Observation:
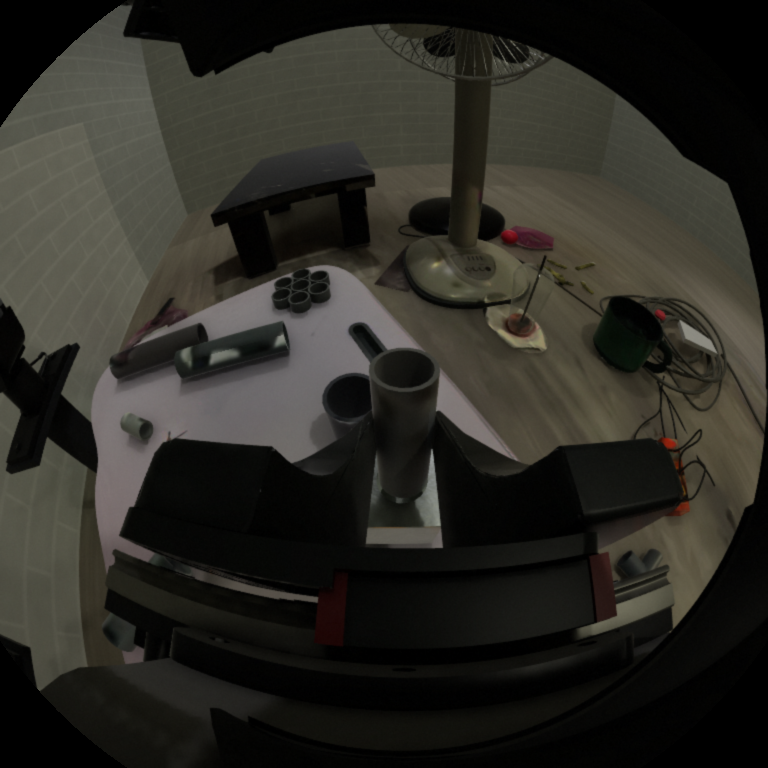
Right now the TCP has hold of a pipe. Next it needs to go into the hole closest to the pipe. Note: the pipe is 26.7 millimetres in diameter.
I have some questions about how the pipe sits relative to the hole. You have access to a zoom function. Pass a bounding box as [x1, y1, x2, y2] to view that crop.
[320, 340, 520, 540]
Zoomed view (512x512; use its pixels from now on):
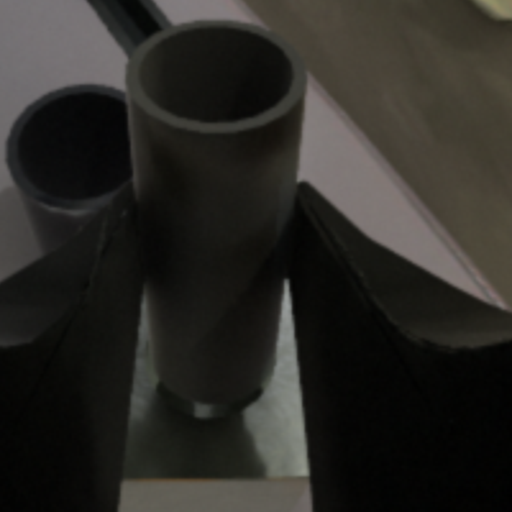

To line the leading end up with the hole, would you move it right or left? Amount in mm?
left, 1 mm

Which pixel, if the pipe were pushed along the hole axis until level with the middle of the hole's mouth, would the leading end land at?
[212, 362]

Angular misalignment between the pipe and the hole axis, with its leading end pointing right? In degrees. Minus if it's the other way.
0

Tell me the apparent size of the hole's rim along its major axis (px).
132 px

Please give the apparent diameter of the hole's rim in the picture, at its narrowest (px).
121 px

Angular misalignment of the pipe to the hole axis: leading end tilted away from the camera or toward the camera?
toward

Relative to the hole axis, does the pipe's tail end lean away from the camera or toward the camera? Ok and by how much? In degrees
away, 11°

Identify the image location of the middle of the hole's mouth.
[210, 355]

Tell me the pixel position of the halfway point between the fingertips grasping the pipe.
[215, 174]

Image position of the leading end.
[213, 350]

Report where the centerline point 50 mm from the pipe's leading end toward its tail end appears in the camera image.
[215, 191]

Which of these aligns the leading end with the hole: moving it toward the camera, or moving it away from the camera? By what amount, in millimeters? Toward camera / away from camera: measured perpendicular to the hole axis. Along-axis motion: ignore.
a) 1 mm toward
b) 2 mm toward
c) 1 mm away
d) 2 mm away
d

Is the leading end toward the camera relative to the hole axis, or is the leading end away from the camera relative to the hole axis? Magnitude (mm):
toward, 2 mm

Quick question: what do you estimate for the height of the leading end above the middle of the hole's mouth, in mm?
7 mm

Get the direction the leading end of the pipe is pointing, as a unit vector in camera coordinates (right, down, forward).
[0.04, 0.75, 0.66]
